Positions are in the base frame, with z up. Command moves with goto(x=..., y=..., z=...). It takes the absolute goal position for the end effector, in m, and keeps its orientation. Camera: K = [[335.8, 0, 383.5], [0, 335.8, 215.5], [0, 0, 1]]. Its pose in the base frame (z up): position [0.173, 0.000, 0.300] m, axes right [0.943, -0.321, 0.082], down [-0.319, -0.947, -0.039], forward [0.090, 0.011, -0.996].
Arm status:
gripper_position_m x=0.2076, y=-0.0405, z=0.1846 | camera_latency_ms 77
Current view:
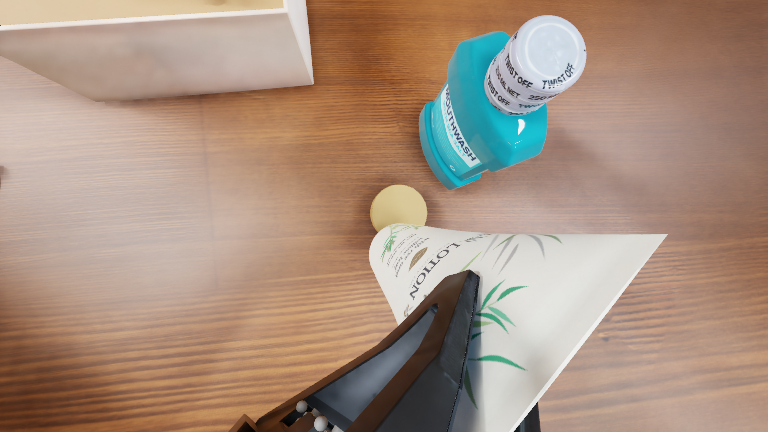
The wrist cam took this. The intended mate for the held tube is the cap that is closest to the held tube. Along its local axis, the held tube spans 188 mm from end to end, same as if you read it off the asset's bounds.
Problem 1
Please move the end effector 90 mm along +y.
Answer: goto(x=0.2076, y=0.0495, z=0.1846)

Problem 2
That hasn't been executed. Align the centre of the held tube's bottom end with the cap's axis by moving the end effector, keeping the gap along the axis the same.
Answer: goto(x=0.2203, y=-0.0096, z=0.1846)
